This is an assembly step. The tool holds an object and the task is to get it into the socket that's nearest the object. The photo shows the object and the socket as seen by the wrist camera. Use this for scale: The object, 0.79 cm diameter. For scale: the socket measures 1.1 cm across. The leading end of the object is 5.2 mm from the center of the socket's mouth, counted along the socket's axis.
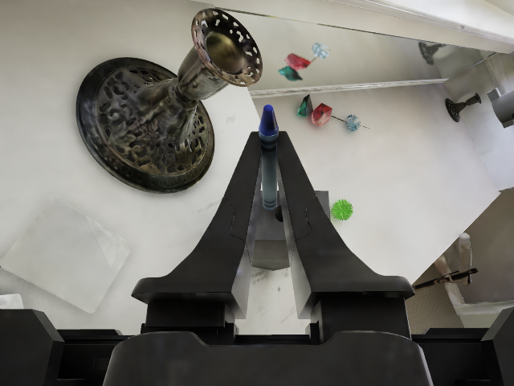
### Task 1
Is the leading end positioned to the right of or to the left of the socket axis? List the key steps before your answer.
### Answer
Leading end at x=270, y=205, socket at x=283, y=213
Gap along the axis ≈ 5.2 mm
Pushed straight in, it lands at x=270, y=209
Its miss has a component of 13.7 px to the left
Scale that way ≈ 1.73 px/mm
Offset = 13.7 / 1.73 = 7.9 mm
Final answer: left

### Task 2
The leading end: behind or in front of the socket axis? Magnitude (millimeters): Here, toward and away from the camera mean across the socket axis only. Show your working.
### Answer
Leading end at x=270, y=205, socket at x=283, y=213
Gap along the axis ≈ 5.2 mm
Pushed straight in, it lands at x=270, y=209
Its miss has a component of 3.7 px away from the viewer
Scale that way ≈ 1.58 px/mm
Offset = 3.7 / 1.58 = 2.3 mm
Final answer: behind, 2.3 mm
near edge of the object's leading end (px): x=269, y=211
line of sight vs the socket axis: 24°
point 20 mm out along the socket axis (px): x=284, y=198
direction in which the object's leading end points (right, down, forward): [0.04, 0.45, 0.89]
